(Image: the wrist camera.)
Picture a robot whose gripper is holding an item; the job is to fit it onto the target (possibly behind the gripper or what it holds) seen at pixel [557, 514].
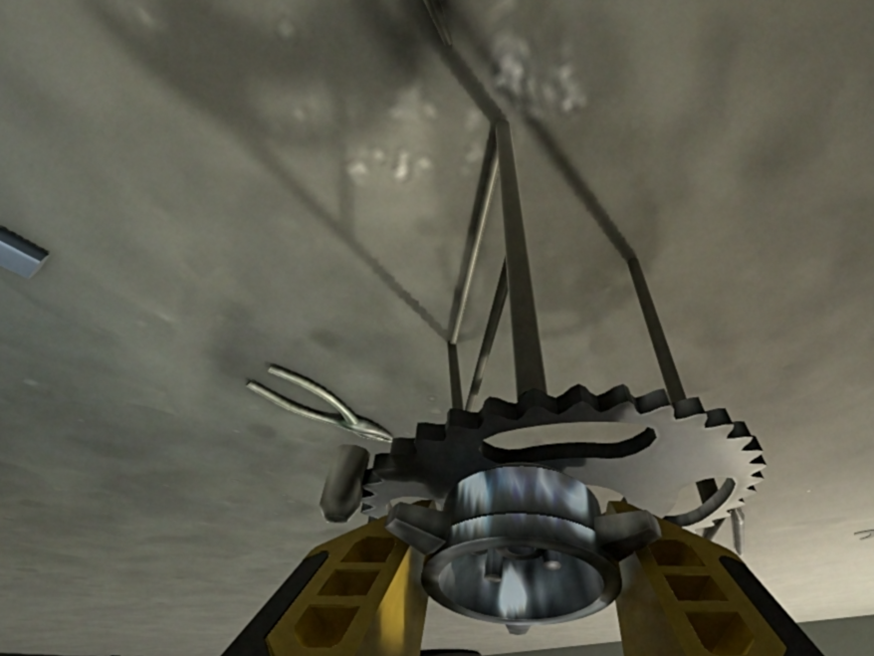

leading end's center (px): (521, 500)
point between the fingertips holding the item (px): (520, 510)
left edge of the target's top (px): (372, 529)
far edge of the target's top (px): (558, 565)
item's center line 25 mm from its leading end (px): (520, 574)
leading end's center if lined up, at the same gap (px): (560, 531)
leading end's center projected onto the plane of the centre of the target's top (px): (520, 481)
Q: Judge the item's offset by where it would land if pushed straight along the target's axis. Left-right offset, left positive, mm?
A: 13.0 mm
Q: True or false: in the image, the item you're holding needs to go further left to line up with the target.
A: False
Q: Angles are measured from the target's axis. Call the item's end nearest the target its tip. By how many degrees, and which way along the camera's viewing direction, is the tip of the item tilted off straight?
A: 11° away from the camera
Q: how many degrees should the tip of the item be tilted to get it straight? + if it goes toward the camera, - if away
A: +11°
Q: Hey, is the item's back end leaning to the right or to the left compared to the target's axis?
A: left
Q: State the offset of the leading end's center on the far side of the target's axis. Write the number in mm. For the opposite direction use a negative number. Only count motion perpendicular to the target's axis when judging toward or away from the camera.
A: -34.8
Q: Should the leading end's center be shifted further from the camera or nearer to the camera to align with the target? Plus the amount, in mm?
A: further, 34.8 mm
